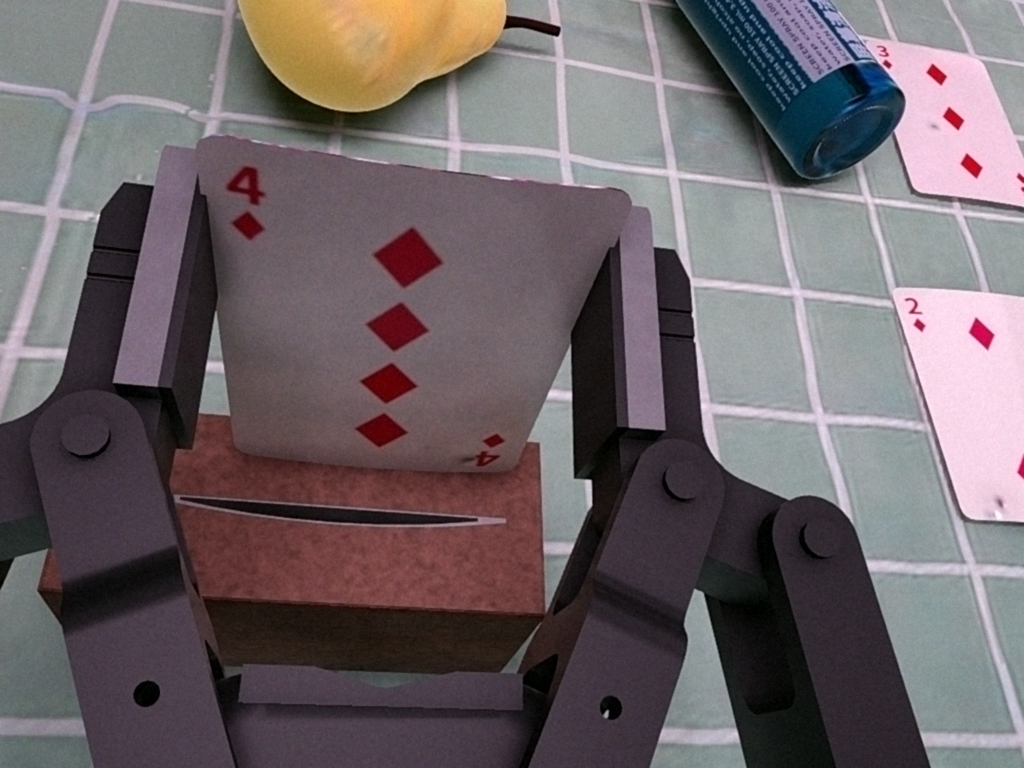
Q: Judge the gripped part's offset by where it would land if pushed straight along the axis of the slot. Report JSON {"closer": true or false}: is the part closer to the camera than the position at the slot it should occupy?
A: {"closer": false}

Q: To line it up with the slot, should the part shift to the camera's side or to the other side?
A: the camera's side

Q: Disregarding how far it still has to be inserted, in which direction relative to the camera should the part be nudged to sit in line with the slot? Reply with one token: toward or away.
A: toward

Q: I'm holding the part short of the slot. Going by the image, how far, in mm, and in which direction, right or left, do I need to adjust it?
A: 7.2 mm, left

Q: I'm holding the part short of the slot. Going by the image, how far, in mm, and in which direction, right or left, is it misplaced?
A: 7.2 mm, right
